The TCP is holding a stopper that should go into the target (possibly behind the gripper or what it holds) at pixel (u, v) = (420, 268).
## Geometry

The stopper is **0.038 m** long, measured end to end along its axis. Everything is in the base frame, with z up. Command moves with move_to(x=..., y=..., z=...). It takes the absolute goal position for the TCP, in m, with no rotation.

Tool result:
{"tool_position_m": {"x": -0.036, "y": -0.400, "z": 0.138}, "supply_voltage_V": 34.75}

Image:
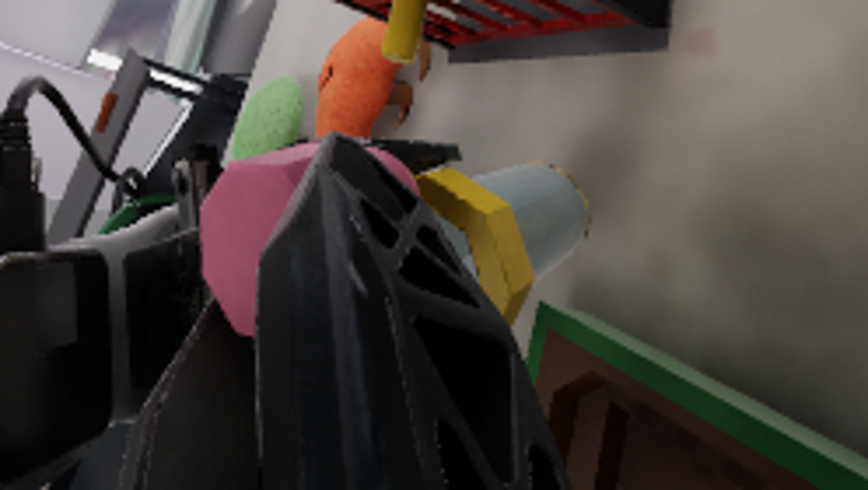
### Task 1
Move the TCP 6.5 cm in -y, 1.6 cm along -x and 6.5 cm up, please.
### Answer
move_to(x=-0.052, y=-0.465, z=0.203)
